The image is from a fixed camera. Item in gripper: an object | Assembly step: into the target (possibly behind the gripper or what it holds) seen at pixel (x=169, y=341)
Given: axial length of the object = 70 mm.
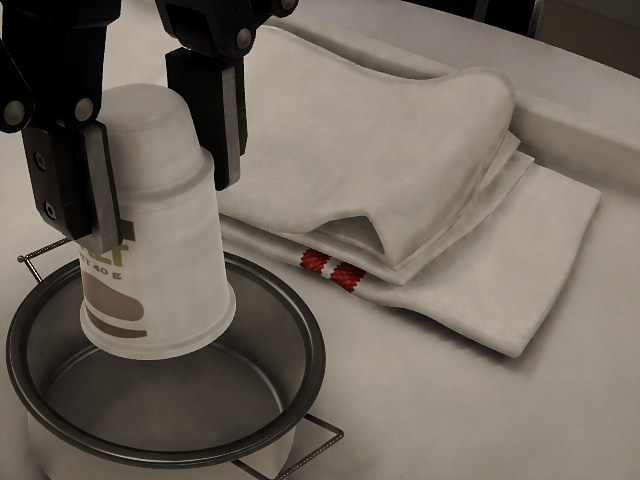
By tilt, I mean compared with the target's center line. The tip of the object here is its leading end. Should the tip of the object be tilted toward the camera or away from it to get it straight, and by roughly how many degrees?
Away from the camera, 5°

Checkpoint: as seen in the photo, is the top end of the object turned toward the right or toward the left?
left

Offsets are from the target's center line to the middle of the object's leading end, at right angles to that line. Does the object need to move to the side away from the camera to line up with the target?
Yes

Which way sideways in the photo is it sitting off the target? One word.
left

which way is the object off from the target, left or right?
left
